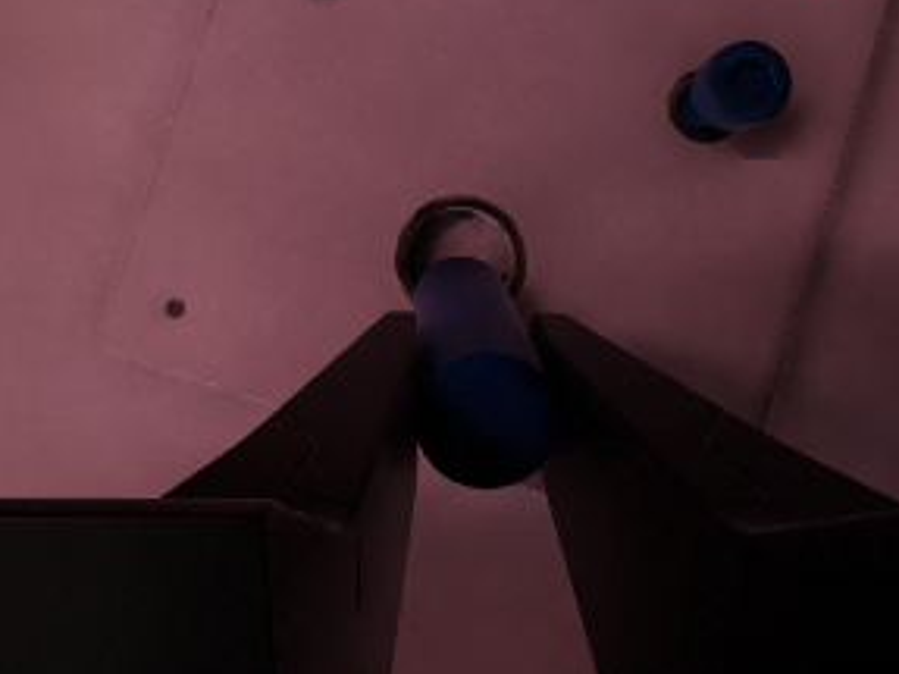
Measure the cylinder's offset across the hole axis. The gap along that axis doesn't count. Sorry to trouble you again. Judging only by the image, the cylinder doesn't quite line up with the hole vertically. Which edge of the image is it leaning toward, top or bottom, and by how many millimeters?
Bottom, 7 mm

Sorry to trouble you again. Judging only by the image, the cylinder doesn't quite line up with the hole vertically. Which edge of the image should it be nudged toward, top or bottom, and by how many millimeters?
Top, 7 mm

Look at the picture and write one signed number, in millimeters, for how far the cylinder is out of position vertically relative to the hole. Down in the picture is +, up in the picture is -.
+7 mm

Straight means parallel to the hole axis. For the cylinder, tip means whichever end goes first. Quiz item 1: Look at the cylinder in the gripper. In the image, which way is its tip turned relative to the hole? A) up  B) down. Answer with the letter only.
A

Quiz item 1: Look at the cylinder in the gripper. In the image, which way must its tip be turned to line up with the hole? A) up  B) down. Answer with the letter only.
B
